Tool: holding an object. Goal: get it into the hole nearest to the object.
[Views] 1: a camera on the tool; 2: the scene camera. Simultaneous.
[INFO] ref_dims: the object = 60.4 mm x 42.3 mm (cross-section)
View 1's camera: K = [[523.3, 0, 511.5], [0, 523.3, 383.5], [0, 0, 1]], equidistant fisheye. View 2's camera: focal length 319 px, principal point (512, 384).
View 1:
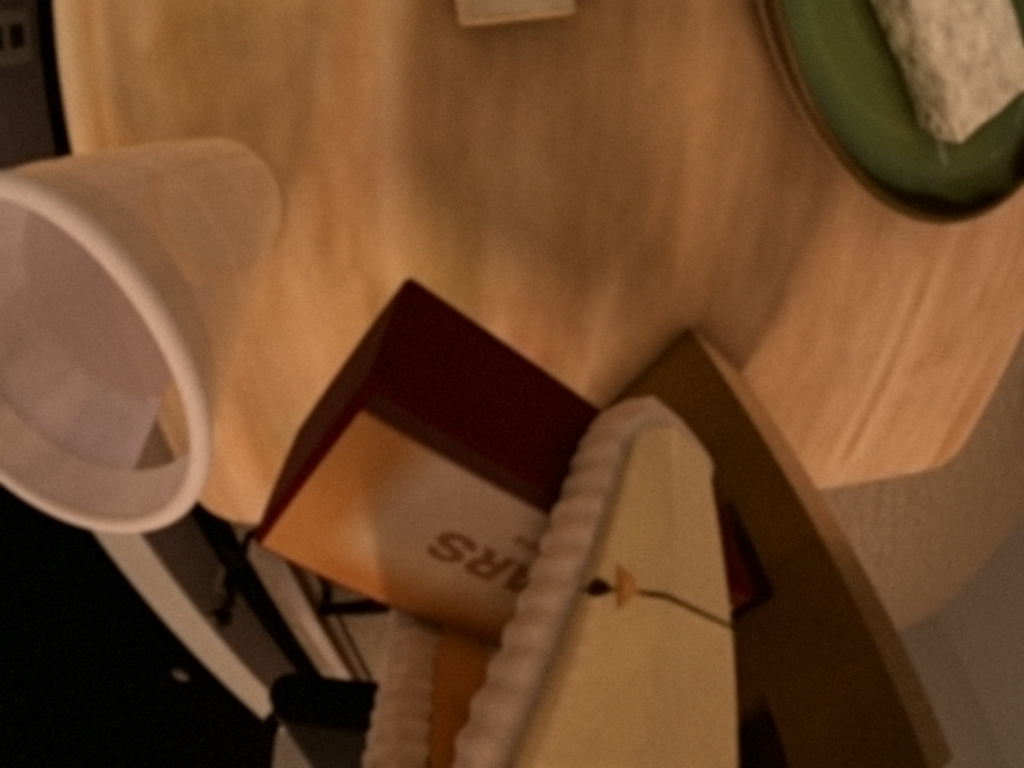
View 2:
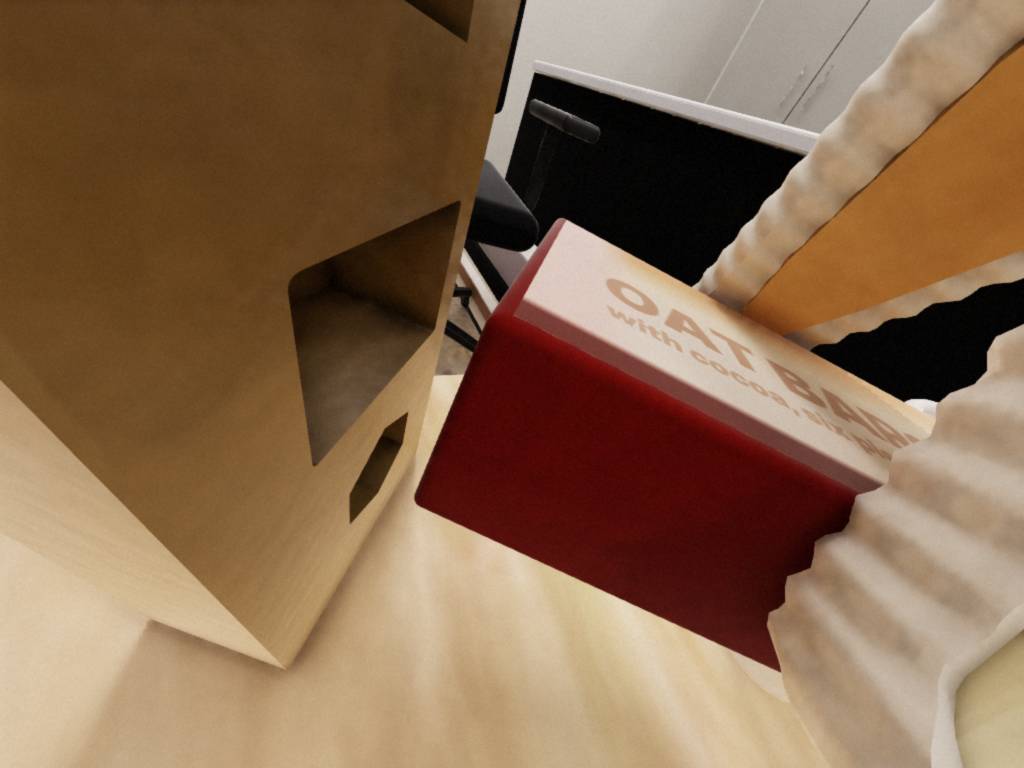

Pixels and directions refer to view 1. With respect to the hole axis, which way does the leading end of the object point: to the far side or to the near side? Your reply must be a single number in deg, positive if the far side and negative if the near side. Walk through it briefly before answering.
If it were straight, the object would be seen about 40° from end-on
It's seen about 42° from end-on
Its tail end leans 42 - 40 = 2° to the far side, so its leading end points to the near side
Answer: -2

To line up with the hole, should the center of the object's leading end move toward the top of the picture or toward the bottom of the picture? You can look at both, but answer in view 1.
Up

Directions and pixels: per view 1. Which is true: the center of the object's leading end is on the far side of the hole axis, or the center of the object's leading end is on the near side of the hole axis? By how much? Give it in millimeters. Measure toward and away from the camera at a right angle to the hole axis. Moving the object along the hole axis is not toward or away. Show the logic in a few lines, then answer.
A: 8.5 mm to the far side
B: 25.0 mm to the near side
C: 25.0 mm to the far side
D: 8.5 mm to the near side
View 1: leading end at (661, 588), hole at (686, 589)
View 2: leading end at (495, 337), hole at (397, 316)
Let g be the gap along the axis, d the offset away from view 1's camera, and s the offset downward in view 1
s ≈ 2.6 mm
In view 1 it looks 7.7 mm out along the axis: 0.61 g + 0.79 d - 0.01 s = 7.7
In view 2 it looks 19.5 mm out along the axis: 0.94 g + 0.34 d + 0.06 s = 19.5
Solving: g = 23.6 mm, d = -8.5 mm
Answer: D

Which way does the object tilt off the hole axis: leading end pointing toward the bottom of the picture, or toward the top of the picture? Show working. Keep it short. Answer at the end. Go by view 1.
Leading end at (661, 588)
50 mm back along its center line: (549, 534)
If it were straight, that would be at (548, 545)
The difference has a component of 10.7 px toward the top of the picture
At about 3.67 px/mm, that's 10.7 / 3.67 = 2.9 mm
Its tail end leans asin(2.9 / 50) = 3° that way, so its leading end points toward the bottom of the picture
Answer: Down
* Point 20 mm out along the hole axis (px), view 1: (653, 577)
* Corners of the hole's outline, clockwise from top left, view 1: (614, 582), (731, 498), (775, 595), (637, 675)
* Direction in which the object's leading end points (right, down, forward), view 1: [0.77, 0.51, 0.38]
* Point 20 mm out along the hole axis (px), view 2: (475, 350)
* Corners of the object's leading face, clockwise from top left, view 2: (558, 214), (497, 344), (408, 505), (486, 315)
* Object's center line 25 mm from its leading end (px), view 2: (597, 389)
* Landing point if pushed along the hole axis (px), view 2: (391, 293)
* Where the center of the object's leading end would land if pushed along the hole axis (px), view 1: (700, 602)
